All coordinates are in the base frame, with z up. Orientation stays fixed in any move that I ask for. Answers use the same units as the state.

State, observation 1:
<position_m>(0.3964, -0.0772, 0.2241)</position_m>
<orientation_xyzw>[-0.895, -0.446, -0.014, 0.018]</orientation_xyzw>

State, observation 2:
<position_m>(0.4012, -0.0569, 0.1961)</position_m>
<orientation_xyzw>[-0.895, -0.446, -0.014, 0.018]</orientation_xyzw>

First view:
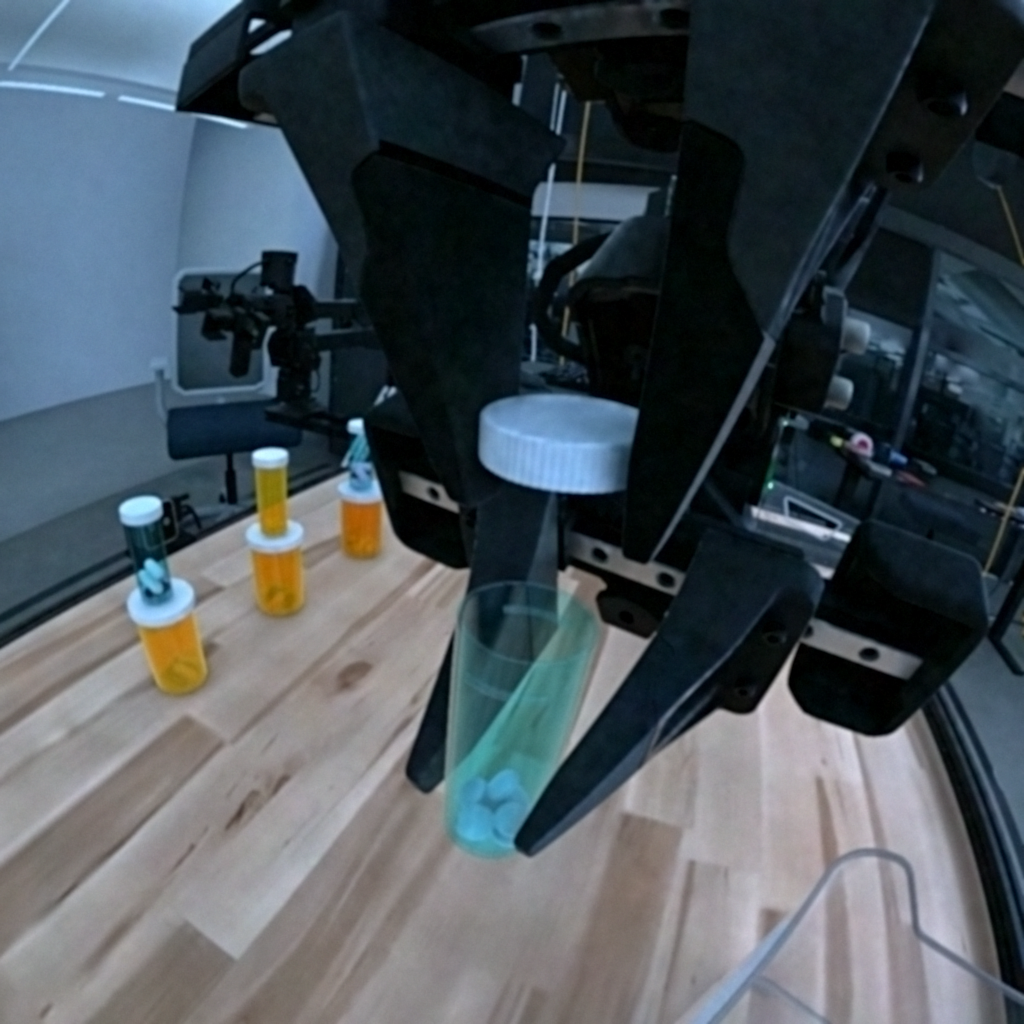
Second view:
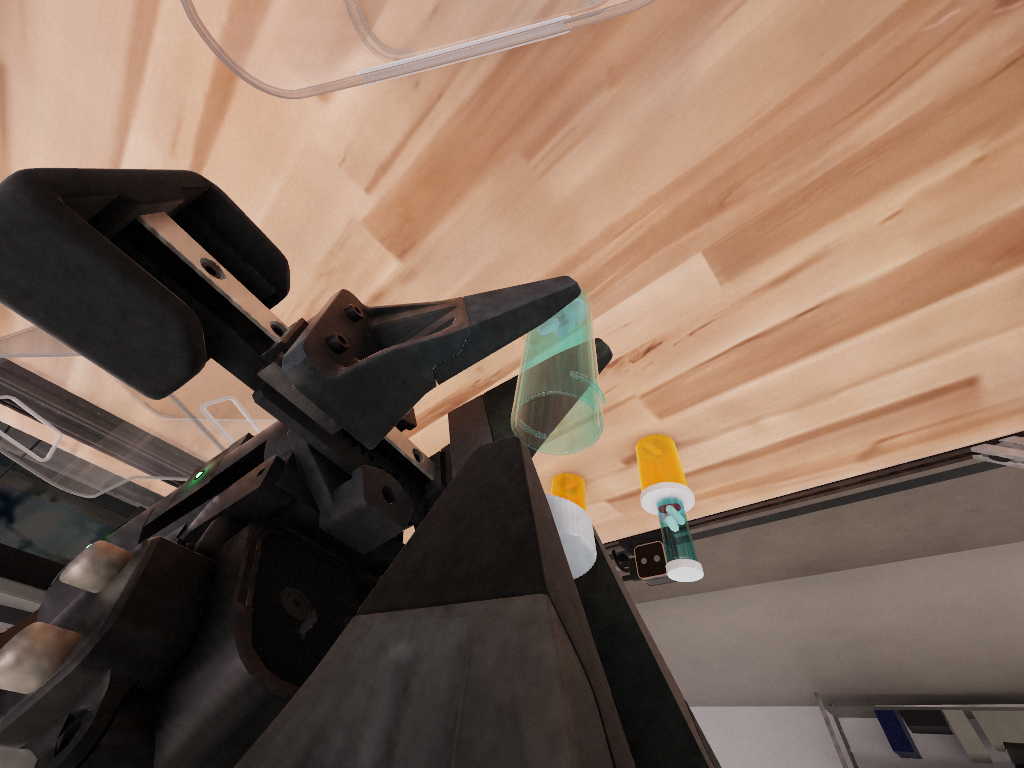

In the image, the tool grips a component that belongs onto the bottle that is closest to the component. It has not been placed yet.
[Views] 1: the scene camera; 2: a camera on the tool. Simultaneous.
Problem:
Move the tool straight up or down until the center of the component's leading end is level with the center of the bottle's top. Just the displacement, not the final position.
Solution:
(0.0000, 0.0000, -0.0248)
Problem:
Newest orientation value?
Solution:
[-0.895, -0.446, -0.014, 0.018]
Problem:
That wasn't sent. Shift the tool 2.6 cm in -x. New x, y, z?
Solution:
(0.3752, -0.0569, 0.1961)
